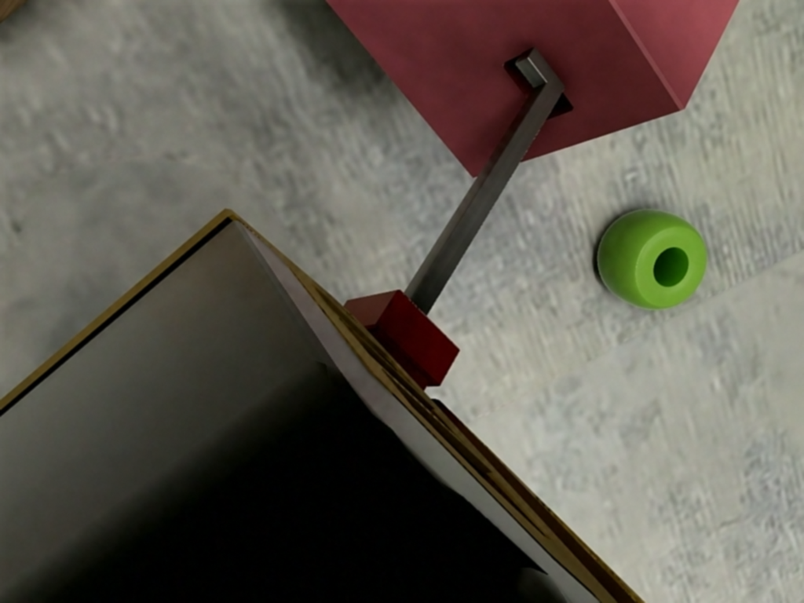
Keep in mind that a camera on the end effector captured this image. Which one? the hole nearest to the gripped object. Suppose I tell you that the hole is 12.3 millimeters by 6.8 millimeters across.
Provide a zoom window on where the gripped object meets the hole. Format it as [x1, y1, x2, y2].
[410, 0, 660, 250]
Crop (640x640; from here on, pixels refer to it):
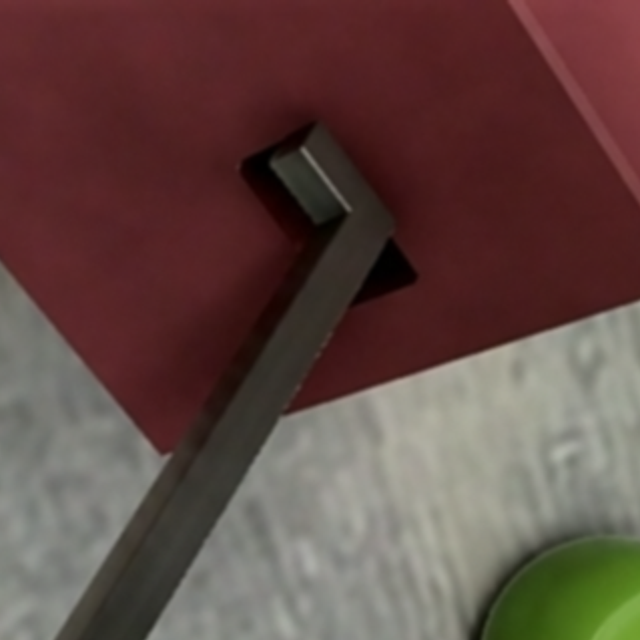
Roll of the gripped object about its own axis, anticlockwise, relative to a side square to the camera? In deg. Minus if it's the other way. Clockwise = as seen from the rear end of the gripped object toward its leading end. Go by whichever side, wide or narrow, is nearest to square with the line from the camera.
-26
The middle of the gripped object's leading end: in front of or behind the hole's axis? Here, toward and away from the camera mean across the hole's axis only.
In front
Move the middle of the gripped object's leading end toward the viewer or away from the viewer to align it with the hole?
Away
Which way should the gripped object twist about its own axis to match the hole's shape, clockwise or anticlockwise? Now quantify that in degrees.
1° clockwise
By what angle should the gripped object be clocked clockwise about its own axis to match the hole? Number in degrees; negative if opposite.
1
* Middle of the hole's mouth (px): (327, 222)
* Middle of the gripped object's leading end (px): (343, 178)
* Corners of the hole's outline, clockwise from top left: (232, 164), (311, 126), (422, 280), (341, 310)
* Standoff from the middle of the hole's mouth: 0.4 mm
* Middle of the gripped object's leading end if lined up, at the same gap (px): (324, 226)
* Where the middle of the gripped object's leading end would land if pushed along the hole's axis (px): (346, 174)
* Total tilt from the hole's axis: 1°
